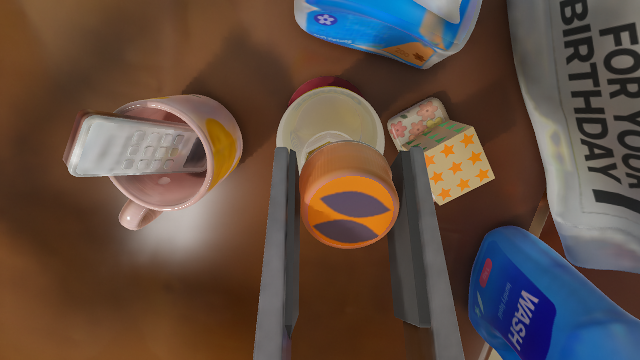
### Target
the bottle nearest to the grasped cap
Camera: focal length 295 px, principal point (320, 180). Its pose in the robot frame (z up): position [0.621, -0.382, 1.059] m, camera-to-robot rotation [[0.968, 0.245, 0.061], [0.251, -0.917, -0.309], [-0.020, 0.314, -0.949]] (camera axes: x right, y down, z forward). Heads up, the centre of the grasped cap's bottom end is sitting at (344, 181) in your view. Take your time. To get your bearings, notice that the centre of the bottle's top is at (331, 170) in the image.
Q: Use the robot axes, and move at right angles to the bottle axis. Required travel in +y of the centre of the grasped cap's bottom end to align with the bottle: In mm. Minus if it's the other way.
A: -1.7
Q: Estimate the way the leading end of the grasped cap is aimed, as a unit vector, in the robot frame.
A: [-0.08, 0.18, -0.98]
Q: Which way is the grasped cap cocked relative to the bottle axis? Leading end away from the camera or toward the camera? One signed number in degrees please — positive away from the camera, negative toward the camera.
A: -12
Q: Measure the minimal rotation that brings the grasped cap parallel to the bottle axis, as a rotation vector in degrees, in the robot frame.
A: [-11, -5, 0]
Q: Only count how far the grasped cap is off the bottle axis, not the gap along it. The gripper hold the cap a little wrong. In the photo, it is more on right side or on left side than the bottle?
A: Right side
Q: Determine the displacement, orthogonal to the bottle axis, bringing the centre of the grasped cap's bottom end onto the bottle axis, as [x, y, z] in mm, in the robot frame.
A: [-4.3, -1.7, 0.0]
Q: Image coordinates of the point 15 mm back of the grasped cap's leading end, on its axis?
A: (348, 204)
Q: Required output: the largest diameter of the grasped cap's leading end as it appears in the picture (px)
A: 91 px
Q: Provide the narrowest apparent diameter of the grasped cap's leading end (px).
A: 78 px
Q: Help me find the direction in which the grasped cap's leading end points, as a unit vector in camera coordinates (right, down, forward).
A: [-0.01, -0.50, 0.87]
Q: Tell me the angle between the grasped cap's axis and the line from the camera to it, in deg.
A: 31°
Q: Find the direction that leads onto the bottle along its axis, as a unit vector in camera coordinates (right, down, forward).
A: [0.02, -0.31, 0.95]
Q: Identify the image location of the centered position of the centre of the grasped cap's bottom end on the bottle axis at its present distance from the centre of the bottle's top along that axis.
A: (332, 183)
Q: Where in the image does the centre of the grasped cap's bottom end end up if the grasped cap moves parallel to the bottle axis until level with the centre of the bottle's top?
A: (342, 169)
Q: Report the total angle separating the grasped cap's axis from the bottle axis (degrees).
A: 12°
